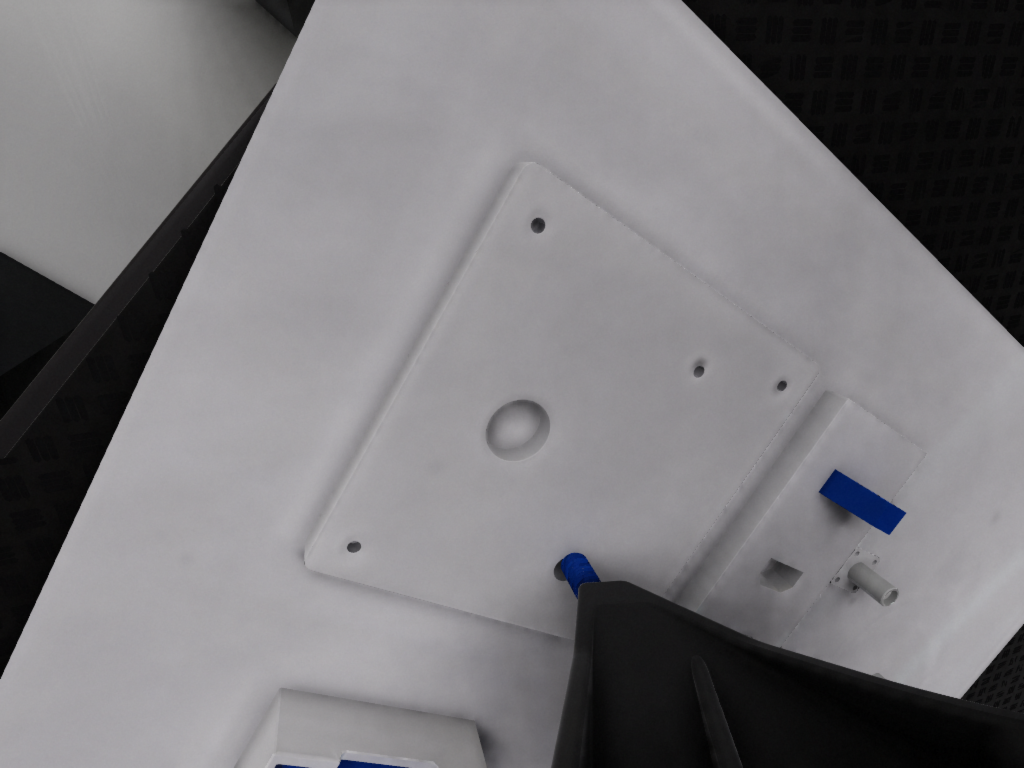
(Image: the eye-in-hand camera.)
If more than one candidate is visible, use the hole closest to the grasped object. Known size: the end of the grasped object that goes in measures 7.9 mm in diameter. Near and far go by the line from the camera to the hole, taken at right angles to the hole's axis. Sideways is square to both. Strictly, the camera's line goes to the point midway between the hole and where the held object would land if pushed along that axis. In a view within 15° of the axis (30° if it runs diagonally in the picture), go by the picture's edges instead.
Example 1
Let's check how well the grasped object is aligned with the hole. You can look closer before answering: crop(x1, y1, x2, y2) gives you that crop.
crop(510, 510, 610, 610)
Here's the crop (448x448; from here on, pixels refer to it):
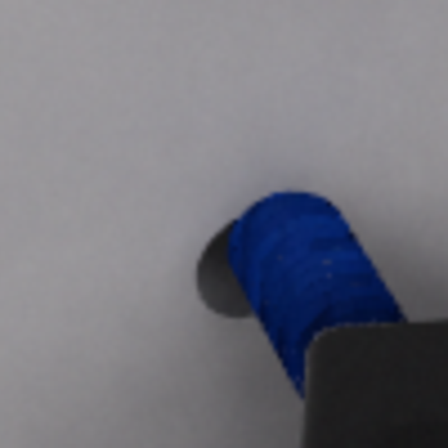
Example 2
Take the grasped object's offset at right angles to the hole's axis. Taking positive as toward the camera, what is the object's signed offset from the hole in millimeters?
+2.1 mm
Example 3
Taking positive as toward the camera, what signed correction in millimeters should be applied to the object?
-2.1 mm
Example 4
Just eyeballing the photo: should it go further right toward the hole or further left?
It should go further left.
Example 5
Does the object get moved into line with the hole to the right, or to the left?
left
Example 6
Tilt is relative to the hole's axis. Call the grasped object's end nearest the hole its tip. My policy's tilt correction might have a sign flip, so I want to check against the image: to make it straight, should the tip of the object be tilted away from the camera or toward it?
The tip should be tilted toward the camera.
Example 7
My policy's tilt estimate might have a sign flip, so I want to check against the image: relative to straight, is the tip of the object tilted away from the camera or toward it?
The tip is tilted away from the camera.
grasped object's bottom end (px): [286, 241]
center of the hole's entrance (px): [258, 265]
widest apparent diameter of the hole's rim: 128 px
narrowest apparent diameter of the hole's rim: 95 px
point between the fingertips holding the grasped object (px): [441, 430]
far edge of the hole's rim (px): [282, 305]
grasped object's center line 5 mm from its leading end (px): [311, 285]
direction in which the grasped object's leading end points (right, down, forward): [-0.22, -0.25, 0.94]
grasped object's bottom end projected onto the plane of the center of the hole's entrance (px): [276, 225]
